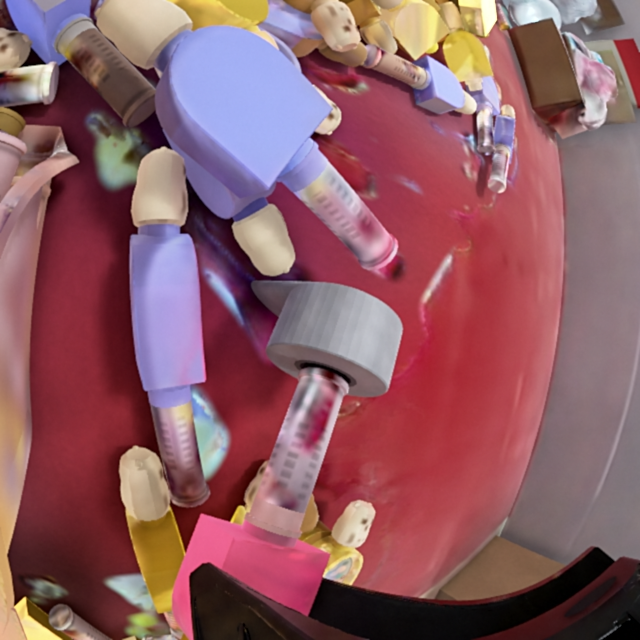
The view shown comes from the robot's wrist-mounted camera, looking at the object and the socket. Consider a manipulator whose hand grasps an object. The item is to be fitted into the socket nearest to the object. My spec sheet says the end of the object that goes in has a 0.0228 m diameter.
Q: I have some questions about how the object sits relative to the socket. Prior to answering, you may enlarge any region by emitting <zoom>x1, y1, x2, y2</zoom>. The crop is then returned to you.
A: <zoom>180, 350, 440, 610</zoom>
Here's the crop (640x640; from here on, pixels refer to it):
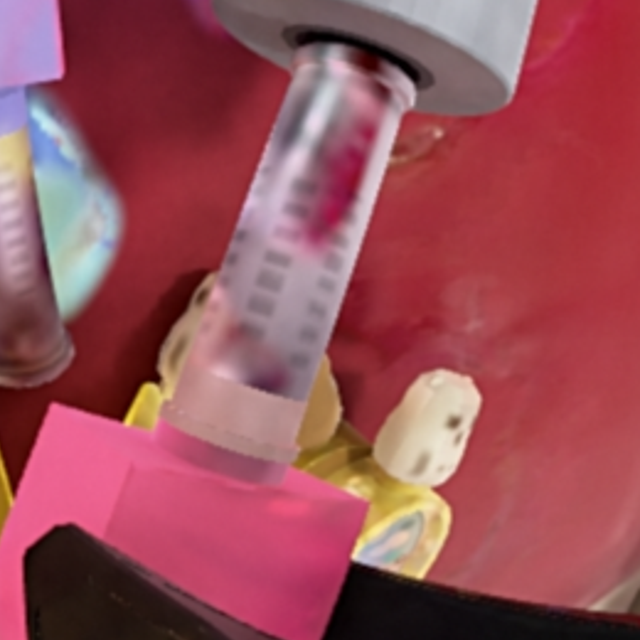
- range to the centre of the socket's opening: 14.3 cm
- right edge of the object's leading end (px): (416, 91)
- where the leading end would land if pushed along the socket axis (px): (358, 60)
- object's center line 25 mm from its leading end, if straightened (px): (310, 201)
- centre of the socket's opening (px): (357, 59)
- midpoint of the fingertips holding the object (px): (217, 537)
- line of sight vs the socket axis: 74 deg
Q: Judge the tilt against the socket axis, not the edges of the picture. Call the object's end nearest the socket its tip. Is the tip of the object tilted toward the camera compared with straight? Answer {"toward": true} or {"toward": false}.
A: {"toward": false}
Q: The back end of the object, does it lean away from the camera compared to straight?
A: No
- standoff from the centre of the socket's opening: 2 mm
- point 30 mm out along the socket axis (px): (303, 216)
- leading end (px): (355, 71)
